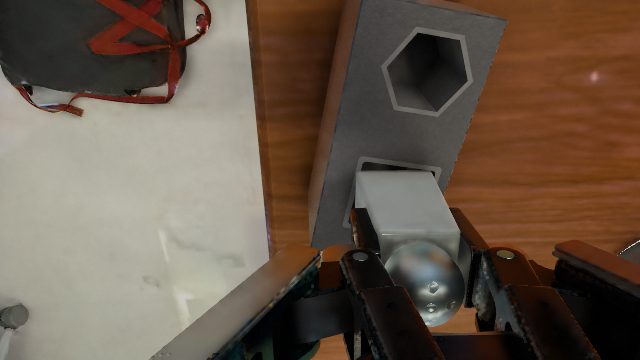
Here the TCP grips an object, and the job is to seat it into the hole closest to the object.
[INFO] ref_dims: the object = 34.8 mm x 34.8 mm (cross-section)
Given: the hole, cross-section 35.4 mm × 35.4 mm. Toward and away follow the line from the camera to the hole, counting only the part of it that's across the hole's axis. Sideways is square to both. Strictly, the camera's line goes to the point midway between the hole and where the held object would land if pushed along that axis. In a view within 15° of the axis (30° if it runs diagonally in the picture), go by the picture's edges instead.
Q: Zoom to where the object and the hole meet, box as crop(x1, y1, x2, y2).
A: crop(270, 80, 550, 360)
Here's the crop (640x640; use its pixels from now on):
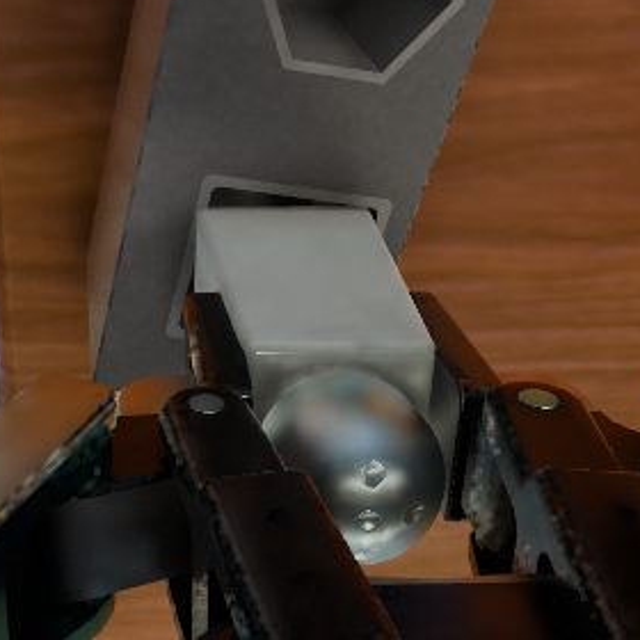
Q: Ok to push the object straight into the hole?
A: Not yet. Tilt the object's rear end 10° away from the viewer, pivoting on its leading end. Turn it 10° clockwise, as seen from its rear end. Then push it straight in.
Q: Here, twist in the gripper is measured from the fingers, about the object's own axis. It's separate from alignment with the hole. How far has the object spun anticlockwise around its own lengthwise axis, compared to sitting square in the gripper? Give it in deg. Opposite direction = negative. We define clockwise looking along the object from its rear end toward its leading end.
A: -1
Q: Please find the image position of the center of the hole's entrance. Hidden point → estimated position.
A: (275, 270)
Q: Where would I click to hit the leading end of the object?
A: (278, 284)
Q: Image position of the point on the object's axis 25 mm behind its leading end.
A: (298, 337)
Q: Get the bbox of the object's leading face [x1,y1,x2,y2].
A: [192, 204, 369, 360]
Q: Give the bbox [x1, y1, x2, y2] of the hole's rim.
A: [177, 185, 380, 347]
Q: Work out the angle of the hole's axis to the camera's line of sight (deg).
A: 34
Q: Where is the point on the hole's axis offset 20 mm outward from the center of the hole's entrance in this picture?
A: (295, 324)
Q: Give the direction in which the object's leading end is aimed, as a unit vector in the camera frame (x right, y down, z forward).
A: [0.01, -0.33, 0.94]
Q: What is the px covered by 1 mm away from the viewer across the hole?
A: 3.9
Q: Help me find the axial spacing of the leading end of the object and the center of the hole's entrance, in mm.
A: 5.2
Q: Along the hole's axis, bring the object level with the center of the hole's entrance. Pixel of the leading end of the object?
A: (273, 271)
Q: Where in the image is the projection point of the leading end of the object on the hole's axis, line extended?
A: (280, 283)
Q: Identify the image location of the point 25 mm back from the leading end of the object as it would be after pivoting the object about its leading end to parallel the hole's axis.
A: (304, 357)
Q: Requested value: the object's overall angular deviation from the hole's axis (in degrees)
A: 10
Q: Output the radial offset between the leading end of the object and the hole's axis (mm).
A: 0.5
